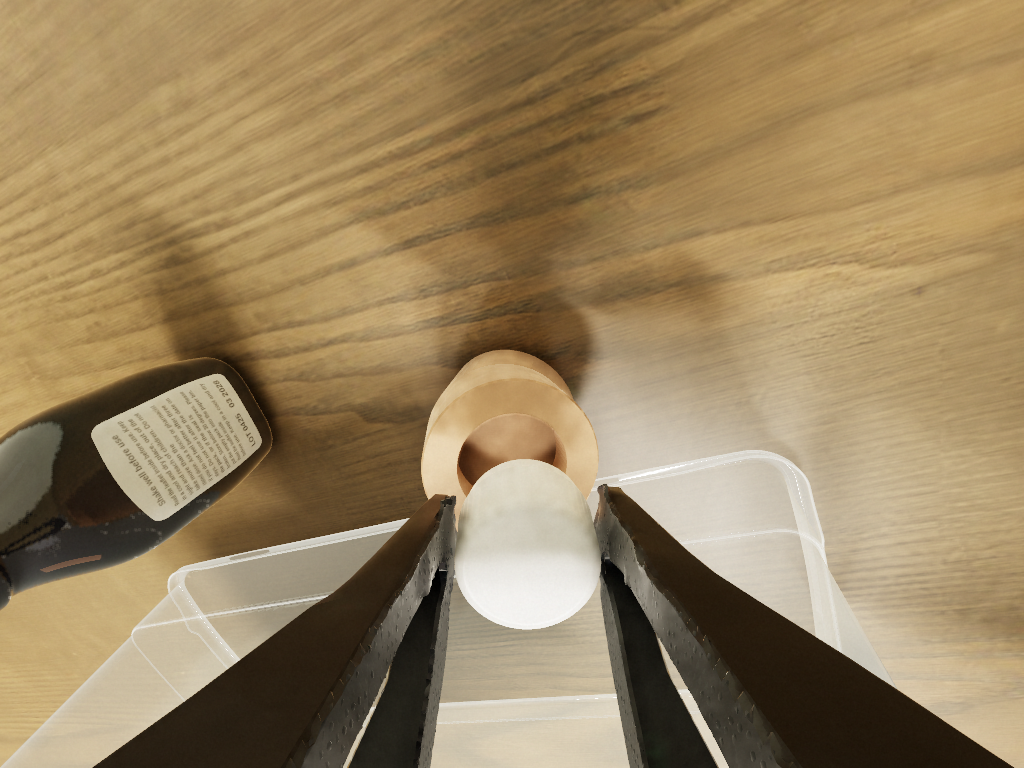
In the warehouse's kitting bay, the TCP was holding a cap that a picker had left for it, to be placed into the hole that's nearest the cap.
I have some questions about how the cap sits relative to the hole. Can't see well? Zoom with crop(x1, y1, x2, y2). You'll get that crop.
crop(360, 340, 640, 620)
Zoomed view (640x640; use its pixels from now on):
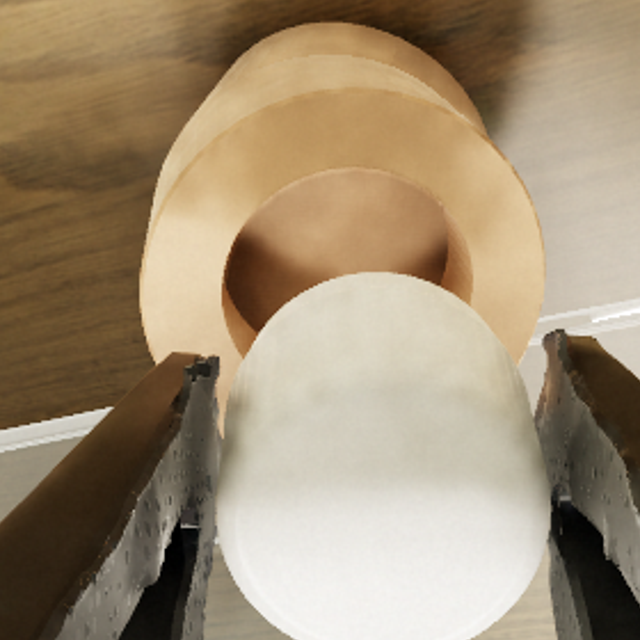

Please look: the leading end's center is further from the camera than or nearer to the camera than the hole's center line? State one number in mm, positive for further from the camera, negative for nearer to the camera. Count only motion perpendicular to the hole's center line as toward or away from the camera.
5

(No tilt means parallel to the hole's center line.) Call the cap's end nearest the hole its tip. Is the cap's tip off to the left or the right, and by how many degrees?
The right, 7°

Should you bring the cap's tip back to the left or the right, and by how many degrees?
The left, 7°

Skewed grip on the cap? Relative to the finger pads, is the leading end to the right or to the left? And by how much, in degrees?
Left, 1 deg

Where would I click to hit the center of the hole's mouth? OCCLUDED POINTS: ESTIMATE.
(349, 289)

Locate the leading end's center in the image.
(375, 396)

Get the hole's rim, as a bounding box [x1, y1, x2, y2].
[221, 168, 472, 404]

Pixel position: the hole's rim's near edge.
(310, 174)

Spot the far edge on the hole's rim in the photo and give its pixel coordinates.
(385, 397)

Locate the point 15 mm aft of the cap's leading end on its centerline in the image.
(381, 482)

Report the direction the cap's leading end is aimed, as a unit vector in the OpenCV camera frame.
[-0.01, -0.22, 0.98]

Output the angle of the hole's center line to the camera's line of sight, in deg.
25 deg

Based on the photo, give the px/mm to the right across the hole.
8.1

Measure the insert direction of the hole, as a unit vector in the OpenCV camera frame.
[-0.14, -0.21, 0.97]

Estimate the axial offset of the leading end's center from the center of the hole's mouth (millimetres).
18 mm

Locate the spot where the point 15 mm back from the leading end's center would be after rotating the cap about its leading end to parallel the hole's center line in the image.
(403, 480)

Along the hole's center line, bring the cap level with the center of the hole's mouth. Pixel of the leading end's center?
(352, 324)
